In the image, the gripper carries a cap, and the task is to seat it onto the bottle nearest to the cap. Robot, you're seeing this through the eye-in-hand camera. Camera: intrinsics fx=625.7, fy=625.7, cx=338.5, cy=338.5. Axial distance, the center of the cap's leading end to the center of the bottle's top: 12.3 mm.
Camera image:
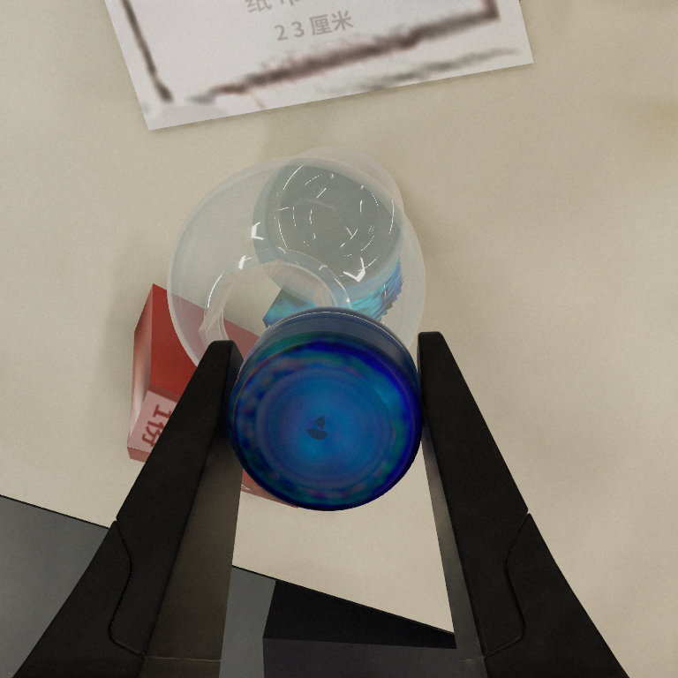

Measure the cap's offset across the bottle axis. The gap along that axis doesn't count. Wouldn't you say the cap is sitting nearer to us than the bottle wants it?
No
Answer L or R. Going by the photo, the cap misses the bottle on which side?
R
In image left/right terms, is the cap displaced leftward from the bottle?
No
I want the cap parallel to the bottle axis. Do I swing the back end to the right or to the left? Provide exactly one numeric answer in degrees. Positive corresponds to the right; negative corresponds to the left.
0
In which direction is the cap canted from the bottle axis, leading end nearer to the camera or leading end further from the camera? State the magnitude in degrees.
0°
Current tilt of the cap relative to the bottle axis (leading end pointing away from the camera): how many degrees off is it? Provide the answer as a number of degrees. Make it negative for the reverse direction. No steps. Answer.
0
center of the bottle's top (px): (267, 338)
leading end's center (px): (330, 391)
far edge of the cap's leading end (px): (302, 463)
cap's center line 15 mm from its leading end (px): (323, 428)
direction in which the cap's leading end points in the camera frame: [0.06, -0.33, 0.94]
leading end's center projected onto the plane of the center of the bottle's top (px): (335, 366)
